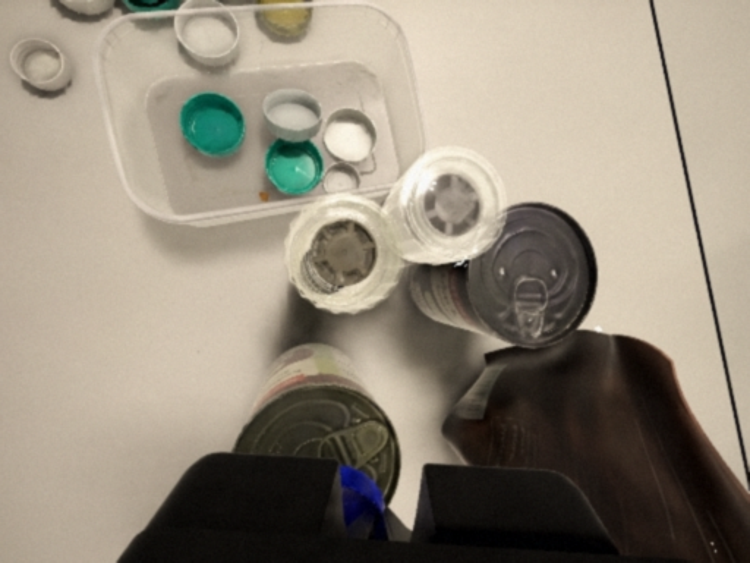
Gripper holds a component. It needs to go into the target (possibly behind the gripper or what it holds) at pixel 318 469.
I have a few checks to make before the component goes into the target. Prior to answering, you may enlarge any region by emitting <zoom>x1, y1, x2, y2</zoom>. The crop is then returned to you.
<zoom>100, 213, 450, 563</zoom>
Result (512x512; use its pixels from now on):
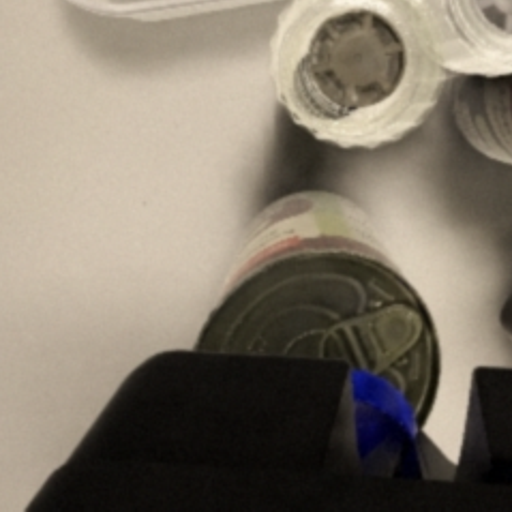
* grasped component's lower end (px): (346, 427)
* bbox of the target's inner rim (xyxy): [190, 253, 437, 500]
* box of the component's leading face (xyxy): [277, 365, 417, 485]
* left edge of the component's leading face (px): (276, 429)
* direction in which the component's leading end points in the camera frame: [0.03, -0.19, 0.98]
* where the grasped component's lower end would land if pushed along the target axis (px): (343, 406)

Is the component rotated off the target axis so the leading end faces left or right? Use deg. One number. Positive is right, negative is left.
14.4

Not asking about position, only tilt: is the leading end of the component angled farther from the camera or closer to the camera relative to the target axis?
closer

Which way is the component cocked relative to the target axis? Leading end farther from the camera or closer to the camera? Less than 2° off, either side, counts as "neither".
closer

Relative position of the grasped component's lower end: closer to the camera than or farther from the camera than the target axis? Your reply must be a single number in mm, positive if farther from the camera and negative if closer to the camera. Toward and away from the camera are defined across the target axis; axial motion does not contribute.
10.5

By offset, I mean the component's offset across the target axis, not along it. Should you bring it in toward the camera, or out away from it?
In toward the camera

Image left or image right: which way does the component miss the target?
Image right

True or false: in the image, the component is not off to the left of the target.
True
